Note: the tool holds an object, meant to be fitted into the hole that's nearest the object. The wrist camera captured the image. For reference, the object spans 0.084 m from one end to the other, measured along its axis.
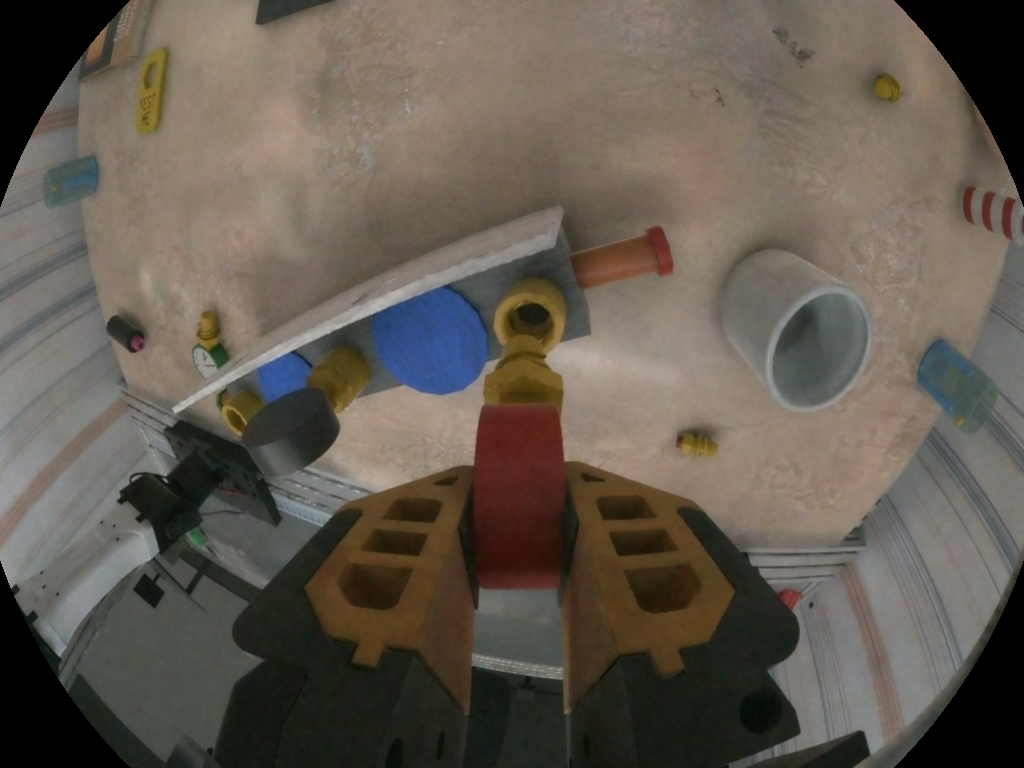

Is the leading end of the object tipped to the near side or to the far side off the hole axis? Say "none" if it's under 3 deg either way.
Near side

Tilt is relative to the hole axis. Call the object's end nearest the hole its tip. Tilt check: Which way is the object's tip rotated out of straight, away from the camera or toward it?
The tip is rotated 10° toward the camera.

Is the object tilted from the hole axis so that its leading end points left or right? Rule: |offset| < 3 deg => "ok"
Left
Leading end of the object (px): (523, 348)
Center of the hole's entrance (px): (528, 326)
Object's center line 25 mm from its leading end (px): (523, 398)
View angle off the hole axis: 24 deg
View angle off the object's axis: 39 deg
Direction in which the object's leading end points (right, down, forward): [0.02, -0.69, 0.72]
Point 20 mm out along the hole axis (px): (522, 347)
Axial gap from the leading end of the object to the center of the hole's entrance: 21 mm
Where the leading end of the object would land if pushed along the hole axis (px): (529, 326)
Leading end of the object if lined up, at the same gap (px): (521, 348)
